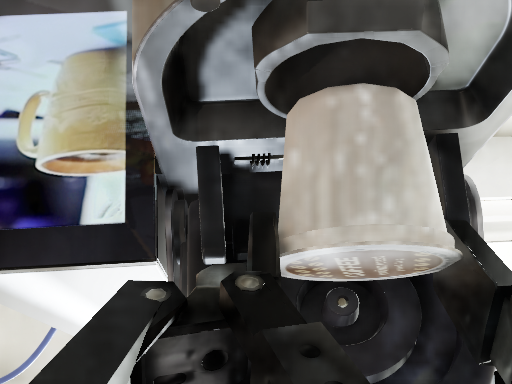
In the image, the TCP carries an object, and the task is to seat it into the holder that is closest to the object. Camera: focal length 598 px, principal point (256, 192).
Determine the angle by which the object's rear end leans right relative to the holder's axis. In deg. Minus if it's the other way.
-3
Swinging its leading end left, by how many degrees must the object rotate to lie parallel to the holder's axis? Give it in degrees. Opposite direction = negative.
3
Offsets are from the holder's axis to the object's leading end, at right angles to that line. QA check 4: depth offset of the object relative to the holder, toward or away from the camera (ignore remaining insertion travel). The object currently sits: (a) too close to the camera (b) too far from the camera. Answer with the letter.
b
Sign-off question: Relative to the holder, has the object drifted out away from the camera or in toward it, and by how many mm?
Out away from the camera, 4 mm
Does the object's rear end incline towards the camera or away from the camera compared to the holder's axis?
away
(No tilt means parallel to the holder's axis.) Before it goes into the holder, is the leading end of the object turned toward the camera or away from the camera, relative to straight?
toward
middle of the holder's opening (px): (346, 83)
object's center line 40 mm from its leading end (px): (361, 250)
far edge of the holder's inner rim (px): (351, 119)
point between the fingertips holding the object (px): (352, 246)
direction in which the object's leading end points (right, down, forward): [-0.02, -0.95, 0.30]
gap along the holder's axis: 7 mm
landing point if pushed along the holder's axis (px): (348, 91)
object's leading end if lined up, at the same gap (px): (349, 105)
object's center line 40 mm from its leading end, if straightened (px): (370, 248)
